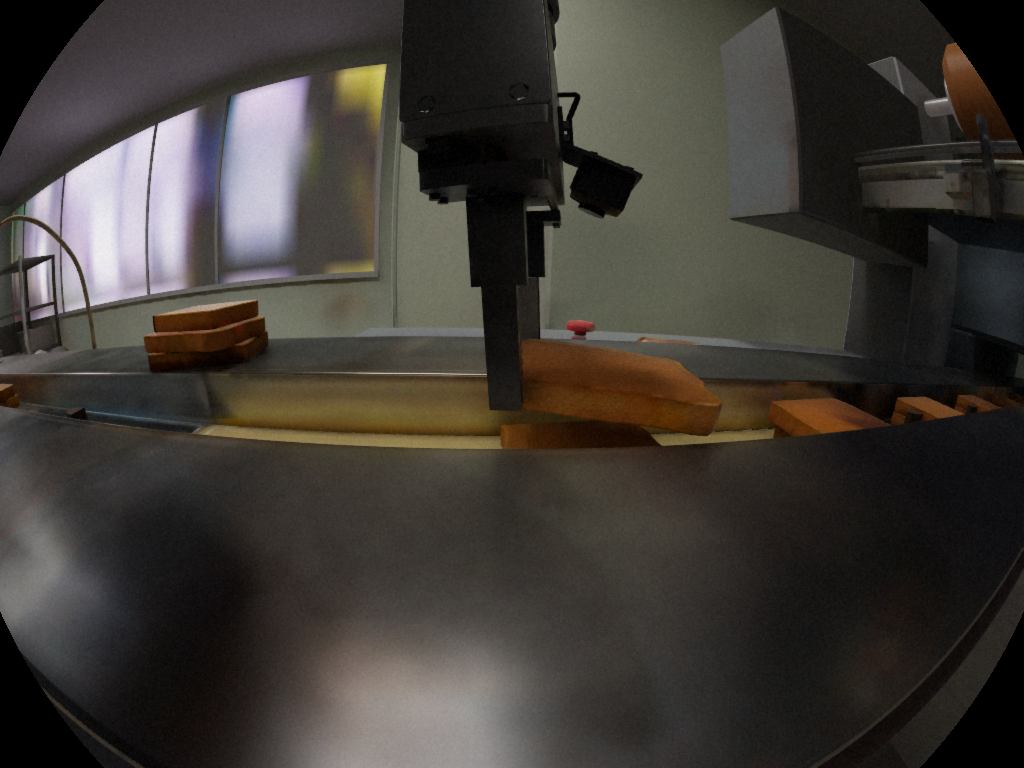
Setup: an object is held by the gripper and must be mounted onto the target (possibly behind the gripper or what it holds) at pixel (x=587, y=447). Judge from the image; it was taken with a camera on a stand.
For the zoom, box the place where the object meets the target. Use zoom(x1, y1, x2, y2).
zoom(400, 240, 790, 630)
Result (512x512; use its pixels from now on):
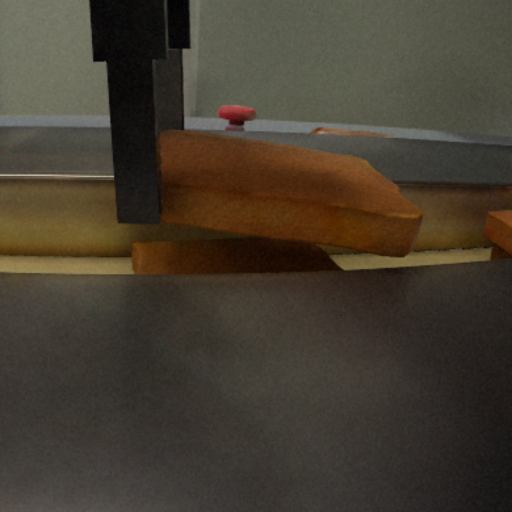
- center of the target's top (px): (246,271)
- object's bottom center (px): (267,199)
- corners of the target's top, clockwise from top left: (128,238), (310,233), (386,308), (146,327)
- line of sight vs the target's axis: 64 degrees
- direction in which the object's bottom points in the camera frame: [-0.09, 0.94, 0.32]
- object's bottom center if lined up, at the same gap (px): (254,199)
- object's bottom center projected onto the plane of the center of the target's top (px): (259,271)

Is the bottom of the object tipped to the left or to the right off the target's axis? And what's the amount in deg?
4 degrees left

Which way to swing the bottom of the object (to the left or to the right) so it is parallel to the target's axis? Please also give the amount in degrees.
4 degrees right

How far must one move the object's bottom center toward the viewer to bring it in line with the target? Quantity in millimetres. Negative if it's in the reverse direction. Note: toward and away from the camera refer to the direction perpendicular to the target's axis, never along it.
1.3

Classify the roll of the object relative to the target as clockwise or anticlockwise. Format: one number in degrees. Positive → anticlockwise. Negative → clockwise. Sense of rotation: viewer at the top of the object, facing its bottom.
-18

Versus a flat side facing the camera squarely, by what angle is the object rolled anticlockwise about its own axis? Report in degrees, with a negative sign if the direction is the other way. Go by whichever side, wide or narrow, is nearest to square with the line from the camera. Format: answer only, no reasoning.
4

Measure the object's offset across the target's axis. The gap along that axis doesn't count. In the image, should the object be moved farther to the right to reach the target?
No
